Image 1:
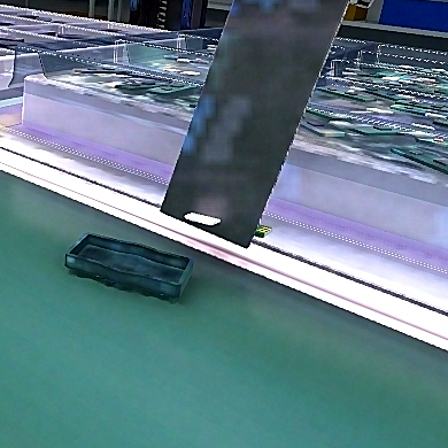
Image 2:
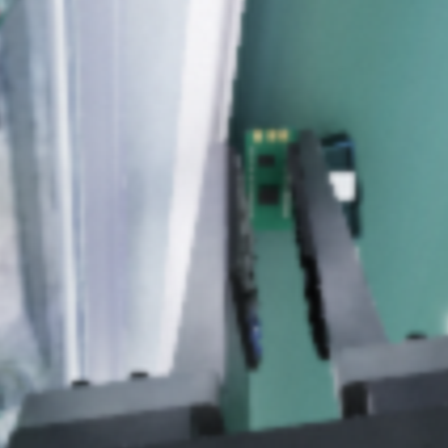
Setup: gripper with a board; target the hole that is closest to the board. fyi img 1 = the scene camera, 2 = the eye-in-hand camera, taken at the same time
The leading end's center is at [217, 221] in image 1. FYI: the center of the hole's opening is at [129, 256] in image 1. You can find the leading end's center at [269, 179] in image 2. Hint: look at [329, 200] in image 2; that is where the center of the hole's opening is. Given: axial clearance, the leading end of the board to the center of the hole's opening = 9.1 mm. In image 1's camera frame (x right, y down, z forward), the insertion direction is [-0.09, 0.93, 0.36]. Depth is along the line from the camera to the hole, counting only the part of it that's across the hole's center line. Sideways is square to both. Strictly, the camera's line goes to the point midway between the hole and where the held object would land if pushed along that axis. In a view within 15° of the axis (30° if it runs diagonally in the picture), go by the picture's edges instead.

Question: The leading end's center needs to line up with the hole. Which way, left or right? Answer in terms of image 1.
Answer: Left
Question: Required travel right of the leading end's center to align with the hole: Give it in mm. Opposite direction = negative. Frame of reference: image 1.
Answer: -22.9
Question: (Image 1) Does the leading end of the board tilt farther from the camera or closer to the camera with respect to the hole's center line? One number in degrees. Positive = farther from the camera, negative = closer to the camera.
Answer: -13.1
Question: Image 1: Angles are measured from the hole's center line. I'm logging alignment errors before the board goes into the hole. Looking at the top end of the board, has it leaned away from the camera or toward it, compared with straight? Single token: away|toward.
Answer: away
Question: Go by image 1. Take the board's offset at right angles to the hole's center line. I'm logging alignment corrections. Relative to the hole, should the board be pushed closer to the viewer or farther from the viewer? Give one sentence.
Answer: It should be pushed closer to the viewer.
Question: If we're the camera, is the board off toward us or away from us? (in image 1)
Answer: away from us
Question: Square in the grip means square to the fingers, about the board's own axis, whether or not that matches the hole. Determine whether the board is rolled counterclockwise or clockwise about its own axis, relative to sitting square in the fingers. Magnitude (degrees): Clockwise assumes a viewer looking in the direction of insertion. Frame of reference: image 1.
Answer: Clockwise, 9.2°
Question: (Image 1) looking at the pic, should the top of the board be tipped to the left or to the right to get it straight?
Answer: left
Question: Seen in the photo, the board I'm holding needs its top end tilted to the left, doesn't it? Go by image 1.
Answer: Yes
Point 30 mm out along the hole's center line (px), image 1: [140, 154]
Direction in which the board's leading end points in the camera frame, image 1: [-0.17, 0.98, 0.14]
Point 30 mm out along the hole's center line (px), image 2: [379, 285]
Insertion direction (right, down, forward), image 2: [-0.28, -0.53, 0.80]
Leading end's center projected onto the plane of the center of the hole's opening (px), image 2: [257, 155]
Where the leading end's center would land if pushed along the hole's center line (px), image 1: [213, 249]
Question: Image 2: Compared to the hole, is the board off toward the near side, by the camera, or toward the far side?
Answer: Toward the near side, 23.4 mm.
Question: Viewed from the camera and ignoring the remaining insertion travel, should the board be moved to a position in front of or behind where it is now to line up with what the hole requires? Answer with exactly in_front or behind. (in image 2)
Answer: behind
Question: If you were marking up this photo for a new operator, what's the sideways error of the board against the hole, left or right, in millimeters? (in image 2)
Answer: Left, 9.9 mm
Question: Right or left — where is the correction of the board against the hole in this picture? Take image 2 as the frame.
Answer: Right
